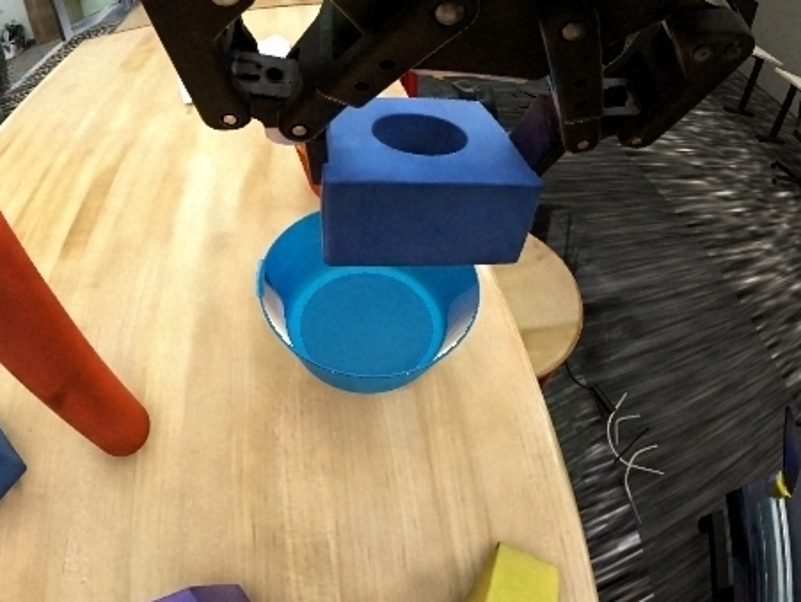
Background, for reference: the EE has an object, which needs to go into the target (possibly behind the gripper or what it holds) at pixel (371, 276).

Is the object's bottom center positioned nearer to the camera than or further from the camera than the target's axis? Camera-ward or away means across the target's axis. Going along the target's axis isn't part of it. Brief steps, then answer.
Bottom at [408, 208], target at [371, 276]
Gap along the axis ≈ 53.7 mm
Pushed straight in, it lands at [397, 285]
Its miss has a component of 5.6 px nearer to the camera
Scale that way ≈ 1.47 px/mm
Offset = 5.6 / 1.47 = 3.8 mm
Final answer: nearer
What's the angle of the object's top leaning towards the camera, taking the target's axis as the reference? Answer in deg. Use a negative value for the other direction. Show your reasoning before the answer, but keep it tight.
If it were straight, the object would be seen about 49° from end-on
It's seen about 56° from end-on
Its top leans 56 - 49 = 7° further from the camera, so its bottom points nearer to the camera
Final answer: -7
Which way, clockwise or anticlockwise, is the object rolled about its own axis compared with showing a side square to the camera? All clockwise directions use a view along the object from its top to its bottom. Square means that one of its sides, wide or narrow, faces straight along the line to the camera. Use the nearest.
anticlockwise
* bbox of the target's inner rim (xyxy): [264, 205, 477, 373]
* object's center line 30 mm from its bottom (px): [416, 146]
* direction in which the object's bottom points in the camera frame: [0.01, 0.78, 0.63]
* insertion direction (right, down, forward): [0.04, 0.70, 0.72]
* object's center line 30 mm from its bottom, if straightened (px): [416, 151]
